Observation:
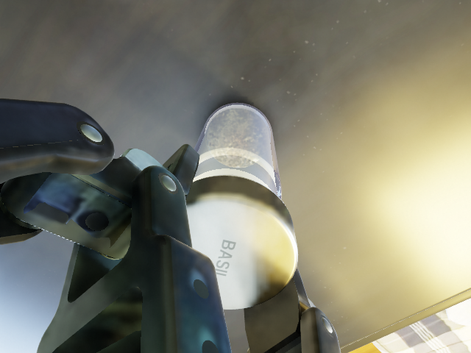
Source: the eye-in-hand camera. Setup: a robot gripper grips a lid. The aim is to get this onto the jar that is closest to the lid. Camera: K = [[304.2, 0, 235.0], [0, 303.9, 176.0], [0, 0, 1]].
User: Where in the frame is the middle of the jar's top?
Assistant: (229, 198)
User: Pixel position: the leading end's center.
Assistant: (227, 232)
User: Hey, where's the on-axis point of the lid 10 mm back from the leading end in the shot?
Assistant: (224, 252)
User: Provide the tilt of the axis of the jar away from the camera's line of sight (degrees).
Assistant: 32
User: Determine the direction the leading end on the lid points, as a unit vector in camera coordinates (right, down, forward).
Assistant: [0.05, -0.46, 0.89]
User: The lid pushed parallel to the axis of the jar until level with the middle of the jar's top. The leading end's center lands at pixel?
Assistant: (232, 193)
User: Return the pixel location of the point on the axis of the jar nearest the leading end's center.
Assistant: (224, 237)
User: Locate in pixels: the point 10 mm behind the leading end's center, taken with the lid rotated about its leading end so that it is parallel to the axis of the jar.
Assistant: (225, 252)
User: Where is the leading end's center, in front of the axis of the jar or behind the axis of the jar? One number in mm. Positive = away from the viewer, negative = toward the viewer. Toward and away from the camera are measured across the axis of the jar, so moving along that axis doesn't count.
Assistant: -2.2
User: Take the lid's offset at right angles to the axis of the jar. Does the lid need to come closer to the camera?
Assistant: No.
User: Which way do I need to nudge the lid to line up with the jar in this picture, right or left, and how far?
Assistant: Left, 0.7 mm
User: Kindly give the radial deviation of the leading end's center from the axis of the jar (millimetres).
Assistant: 2.3
